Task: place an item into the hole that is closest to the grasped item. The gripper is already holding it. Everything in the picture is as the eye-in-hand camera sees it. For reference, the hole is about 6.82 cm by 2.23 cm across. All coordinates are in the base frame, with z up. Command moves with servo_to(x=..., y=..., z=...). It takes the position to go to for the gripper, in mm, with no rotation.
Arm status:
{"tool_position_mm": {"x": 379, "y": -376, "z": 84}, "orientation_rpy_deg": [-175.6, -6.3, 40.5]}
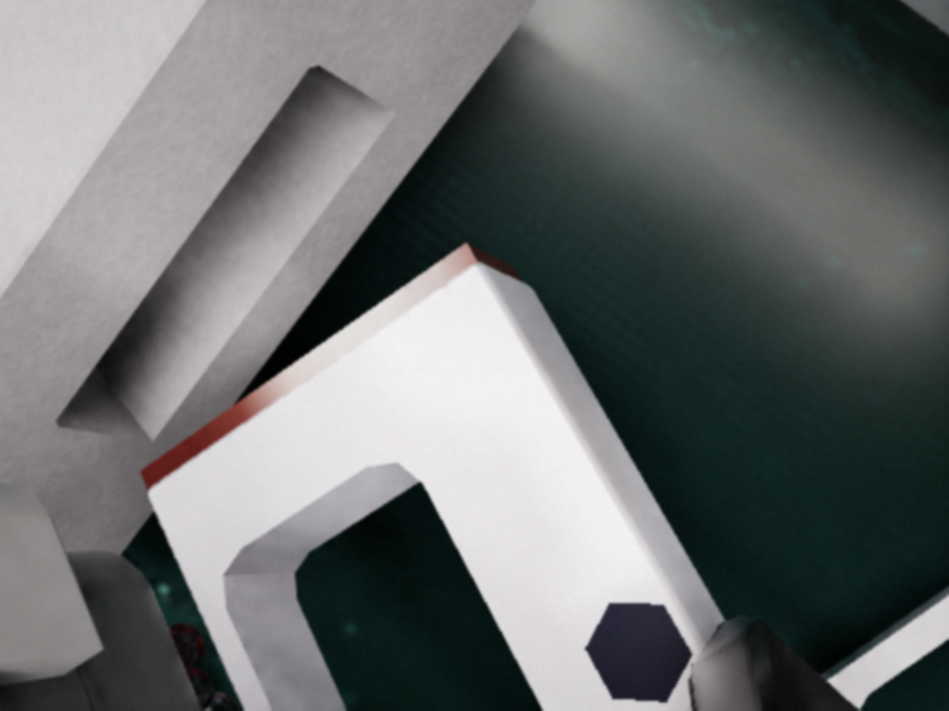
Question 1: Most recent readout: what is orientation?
[-175.6, -6.3, 40.5]
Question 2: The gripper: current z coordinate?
84
